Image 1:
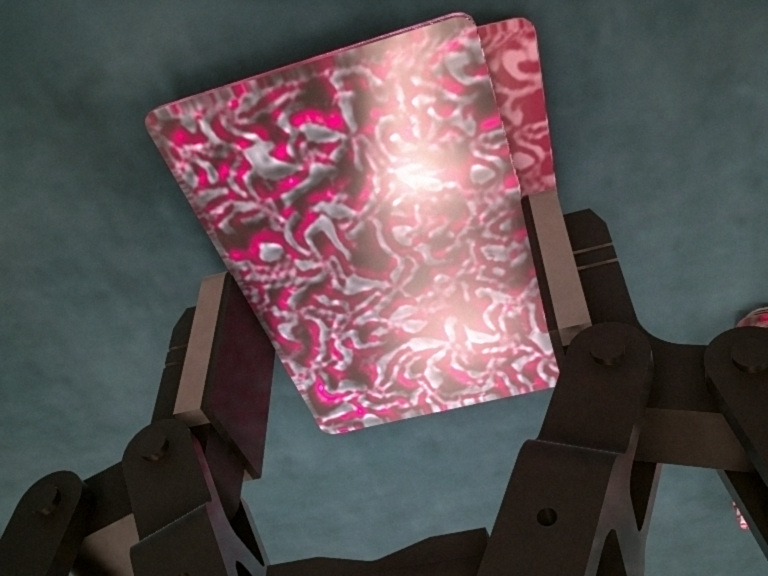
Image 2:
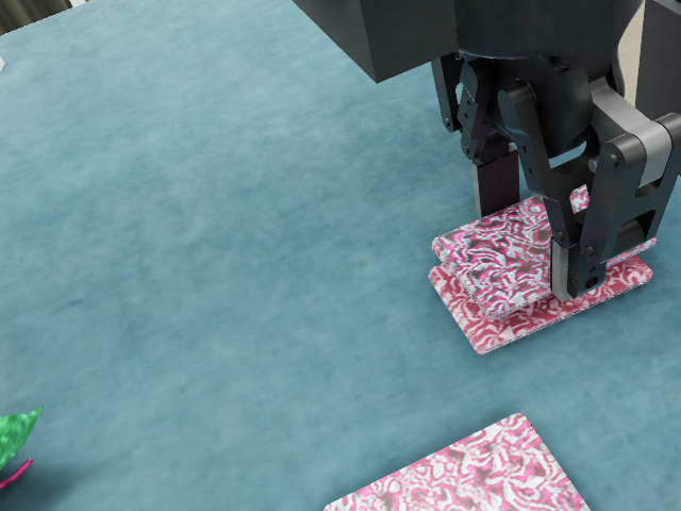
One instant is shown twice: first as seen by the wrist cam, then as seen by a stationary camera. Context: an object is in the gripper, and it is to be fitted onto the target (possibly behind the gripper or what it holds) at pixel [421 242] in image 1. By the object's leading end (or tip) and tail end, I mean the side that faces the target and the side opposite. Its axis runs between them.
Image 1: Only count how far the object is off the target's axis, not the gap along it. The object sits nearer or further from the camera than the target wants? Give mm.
Nearer, 4.6 mm.
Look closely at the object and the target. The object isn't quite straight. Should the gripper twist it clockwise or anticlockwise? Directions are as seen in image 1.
clockwise
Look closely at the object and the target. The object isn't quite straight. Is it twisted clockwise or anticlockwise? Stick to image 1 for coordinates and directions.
anticlockwise
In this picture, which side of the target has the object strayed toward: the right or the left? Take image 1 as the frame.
It has strayed toward the left.
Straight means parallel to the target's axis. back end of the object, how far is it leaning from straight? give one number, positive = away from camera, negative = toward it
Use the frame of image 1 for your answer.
-3°
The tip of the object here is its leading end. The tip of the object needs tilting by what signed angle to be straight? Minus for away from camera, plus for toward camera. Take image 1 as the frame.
+3°
